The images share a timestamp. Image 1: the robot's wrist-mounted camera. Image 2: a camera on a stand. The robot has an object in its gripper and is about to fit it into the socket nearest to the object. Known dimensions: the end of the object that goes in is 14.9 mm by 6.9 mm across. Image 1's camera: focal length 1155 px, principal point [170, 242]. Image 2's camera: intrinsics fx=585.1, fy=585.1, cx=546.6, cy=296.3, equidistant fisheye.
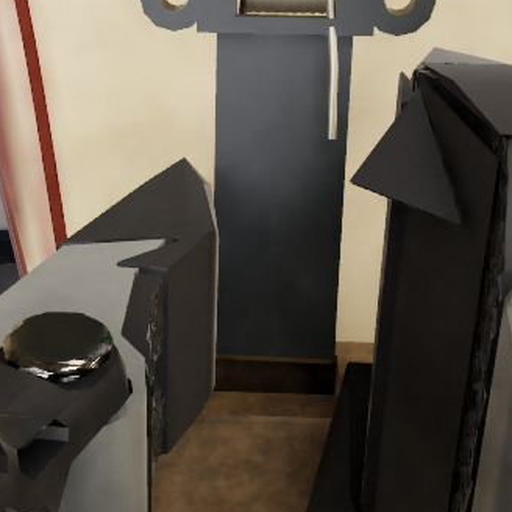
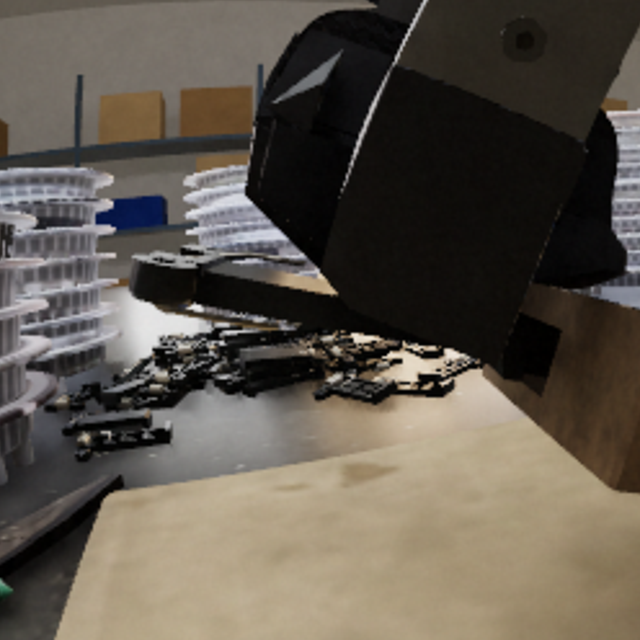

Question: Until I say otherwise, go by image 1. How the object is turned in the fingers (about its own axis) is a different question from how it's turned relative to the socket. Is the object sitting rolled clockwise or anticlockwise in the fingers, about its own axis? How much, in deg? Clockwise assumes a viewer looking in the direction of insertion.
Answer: 1.3° clockwise
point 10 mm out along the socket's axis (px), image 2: [462, 333]
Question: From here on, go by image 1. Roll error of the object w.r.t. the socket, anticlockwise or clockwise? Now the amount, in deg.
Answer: 1.3° clockwise
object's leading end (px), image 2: [511, 344]
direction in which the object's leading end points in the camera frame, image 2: [0.91, 0.18, 0.37]
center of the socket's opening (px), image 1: [270, 372]
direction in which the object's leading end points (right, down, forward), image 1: [0.00, 0.93, 0.37]
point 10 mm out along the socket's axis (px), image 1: [271, 303]
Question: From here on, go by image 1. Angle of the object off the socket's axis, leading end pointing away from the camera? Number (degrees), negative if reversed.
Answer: -5.3
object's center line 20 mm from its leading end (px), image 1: [278, 202]
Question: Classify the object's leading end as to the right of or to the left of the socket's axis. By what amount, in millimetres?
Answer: 0 mm
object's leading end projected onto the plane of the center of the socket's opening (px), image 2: [529, 349]
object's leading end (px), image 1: [272, 354]
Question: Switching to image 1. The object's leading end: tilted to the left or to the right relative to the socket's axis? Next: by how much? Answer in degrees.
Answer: 0.6° left
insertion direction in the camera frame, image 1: [0.02, 0.89, 0.45]
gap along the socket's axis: 3 mm
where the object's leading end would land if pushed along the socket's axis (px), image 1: [272, 373]
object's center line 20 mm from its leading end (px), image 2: [367, 320]
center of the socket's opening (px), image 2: [529, 350]
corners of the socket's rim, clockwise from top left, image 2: [519, 311], [562, 329], [541, 397], [502, 367]
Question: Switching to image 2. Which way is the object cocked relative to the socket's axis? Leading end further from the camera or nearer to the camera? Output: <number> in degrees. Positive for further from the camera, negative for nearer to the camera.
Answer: -1.2
